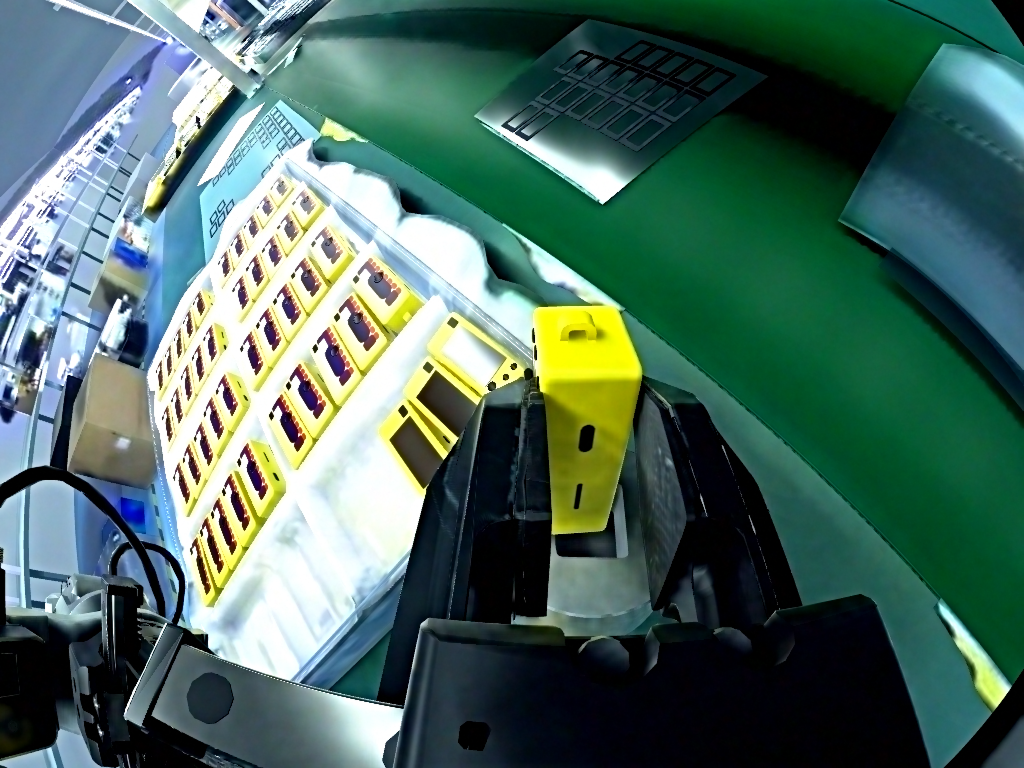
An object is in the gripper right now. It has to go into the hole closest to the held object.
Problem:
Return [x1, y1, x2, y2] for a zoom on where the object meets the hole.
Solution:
[370, 220, 810, 660]
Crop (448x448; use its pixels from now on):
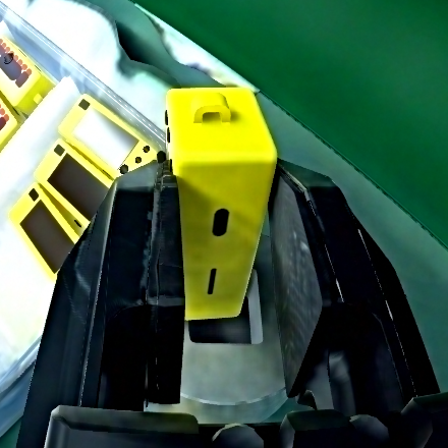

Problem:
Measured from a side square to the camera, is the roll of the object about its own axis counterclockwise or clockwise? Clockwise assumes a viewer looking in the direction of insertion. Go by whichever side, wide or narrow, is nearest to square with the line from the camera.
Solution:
counterclockwise

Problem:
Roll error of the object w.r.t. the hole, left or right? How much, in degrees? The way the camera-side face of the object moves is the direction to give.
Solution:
6° right

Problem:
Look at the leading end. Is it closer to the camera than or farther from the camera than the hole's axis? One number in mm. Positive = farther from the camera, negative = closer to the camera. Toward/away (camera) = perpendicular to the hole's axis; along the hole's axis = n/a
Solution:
4

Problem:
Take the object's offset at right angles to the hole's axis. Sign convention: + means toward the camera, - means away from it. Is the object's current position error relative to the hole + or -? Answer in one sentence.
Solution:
The error is -.

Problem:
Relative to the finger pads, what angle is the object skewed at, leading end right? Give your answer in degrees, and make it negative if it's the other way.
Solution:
0

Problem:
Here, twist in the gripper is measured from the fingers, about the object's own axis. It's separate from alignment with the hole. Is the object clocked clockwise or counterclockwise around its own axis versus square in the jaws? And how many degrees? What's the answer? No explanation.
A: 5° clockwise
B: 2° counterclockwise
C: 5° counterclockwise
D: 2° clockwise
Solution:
C

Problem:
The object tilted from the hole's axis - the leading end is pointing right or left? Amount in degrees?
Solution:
1° right

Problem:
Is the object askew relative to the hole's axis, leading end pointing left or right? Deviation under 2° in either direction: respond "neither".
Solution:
neither
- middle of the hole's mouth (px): [224, 303]
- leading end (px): [200, 284]
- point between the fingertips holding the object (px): [216, 165]
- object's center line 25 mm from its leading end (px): [207, 230]
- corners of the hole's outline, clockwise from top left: [189, 266], [256, 268], [263, 343], [188, 342]
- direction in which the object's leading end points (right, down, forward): [0.03, 0.75, 0.66]
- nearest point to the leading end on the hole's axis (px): [225, 301]
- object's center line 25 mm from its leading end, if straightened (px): [209, 230]
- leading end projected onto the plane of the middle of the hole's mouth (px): [200, 287]
